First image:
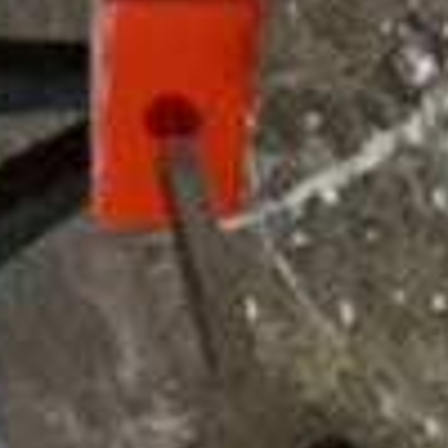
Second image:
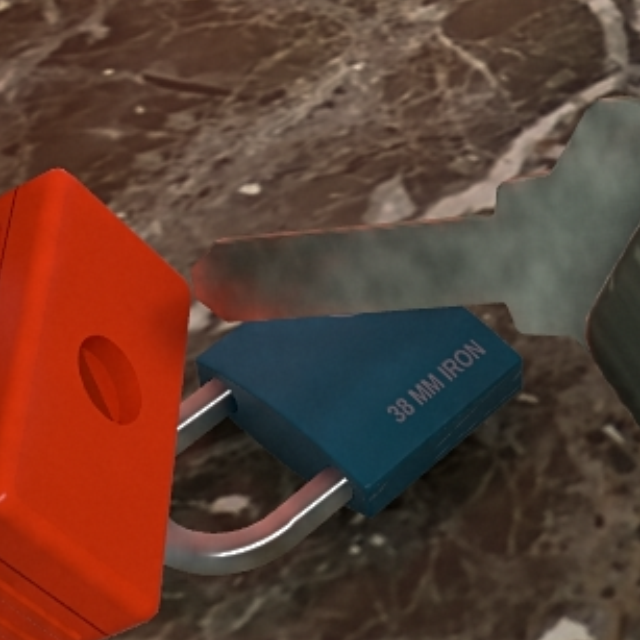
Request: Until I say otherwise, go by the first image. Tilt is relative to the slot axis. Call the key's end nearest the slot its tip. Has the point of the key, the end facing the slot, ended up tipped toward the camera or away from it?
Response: Toward the camera
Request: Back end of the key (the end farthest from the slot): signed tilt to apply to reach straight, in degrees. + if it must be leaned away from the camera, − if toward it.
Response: -16°
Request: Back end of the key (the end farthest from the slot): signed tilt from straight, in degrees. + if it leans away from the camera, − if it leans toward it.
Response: 16°
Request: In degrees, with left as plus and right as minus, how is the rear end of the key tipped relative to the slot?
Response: -10°
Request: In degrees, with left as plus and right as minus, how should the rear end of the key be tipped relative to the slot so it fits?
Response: +10°
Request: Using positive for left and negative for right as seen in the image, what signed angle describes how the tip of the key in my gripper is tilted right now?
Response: 10°
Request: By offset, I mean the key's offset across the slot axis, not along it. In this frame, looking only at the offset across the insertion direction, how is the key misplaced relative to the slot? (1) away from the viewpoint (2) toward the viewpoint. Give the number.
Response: 2
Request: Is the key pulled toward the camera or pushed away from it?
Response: pulled
